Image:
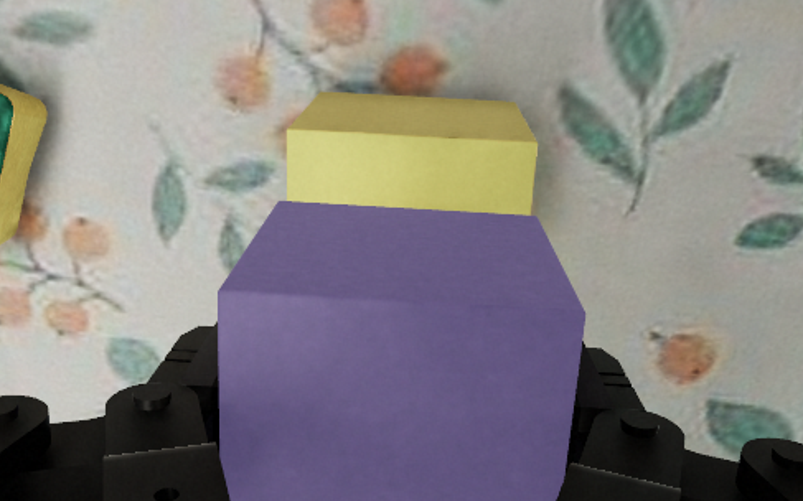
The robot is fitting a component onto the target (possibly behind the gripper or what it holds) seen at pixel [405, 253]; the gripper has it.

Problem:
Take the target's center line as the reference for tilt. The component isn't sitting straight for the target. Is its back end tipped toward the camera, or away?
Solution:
Toward
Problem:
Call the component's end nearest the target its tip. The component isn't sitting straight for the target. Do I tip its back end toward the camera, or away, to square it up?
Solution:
Away
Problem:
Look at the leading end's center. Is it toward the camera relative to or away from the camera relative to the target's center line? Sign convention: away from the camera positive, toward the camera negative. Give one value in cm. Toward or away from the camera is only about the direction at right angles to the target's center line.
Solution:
-1.08
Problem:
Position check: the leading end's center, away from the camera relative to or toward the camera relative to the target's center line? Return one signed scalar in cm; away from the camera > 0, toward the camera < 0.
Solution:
-1.08
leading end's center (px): (400, 327)
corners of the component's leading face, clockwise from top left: (277, 199), (537, 214), (512, 444), (275, 430)
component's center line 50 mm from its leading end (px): (392, 463)
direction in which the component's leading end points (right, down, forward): [0.02, -0.31, 0.95]
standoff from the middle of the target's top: 7.50 cm
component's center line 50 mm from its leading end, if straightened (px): (386, 472)
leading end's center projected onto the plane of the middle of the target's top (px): (411, 218)
